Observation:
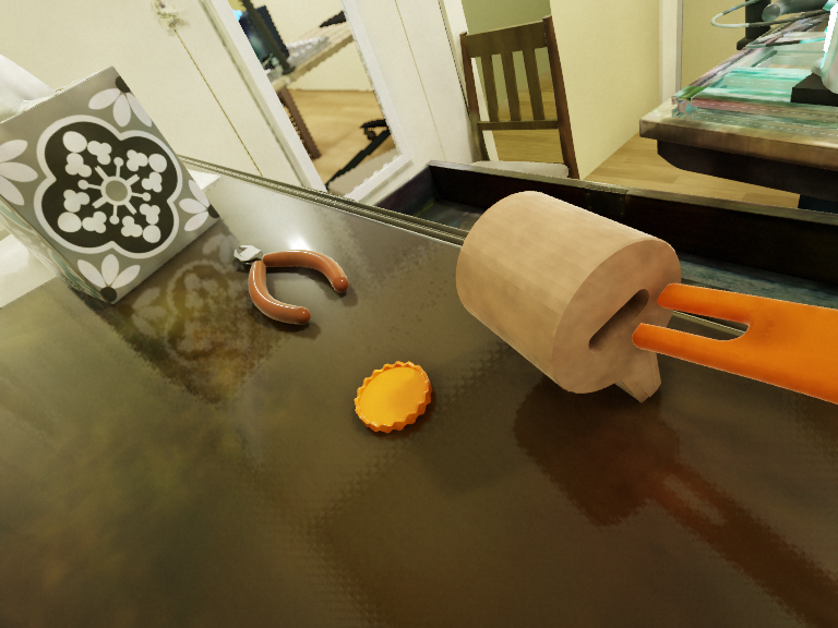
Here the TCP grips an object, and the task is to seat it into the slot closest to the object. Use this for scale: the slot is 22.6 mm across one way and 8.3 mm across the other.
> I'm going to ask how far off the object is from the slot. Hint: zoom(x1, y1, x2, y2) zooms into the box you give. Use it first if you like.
zoom(450, 190, 800, 540)
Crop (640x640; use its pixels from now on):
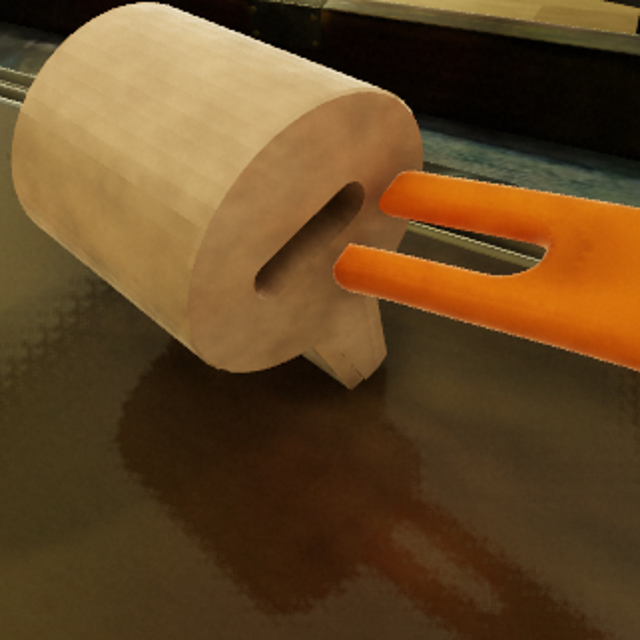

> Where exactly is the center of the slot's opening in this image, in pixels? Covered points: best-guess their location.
[310, 241]

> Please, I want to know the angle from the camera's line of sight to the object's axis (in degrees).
56°

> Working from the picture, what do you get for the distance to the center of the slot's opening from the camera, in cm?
14.2 cm

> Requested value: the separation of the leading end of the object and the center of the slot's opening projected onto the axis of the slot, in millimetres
3.5 mm

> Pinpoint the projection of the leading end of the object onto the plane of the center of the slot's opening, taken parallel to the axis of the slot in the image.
[347, 217]

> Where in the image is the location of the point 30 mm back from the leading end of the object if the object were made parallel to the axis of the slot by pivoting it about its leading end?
[572, 338]

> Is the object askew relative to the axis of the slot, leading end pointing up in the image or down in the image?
down

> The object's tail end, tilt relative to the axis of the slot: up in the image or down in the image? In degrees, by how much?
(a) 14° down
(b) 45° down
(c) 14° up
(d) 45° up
c

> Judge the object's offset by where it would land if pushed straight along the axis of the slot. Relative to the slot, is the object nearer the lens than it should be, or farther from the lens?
Farther

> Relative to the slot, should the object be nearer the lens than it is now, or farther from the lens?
Nearer

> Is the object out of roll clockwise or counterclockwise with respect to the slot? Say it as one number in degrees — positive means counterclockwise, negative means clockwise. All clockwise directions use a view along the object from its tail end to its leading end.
0

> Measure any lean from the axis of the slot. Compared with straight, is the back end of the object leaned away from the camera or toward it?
Toward the camera

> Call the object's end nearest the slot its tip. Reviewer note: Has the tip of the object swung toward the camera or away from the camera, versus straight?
The tip has swung 7° away from the camera.

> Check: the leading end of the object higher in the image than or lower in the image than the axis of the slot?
higher
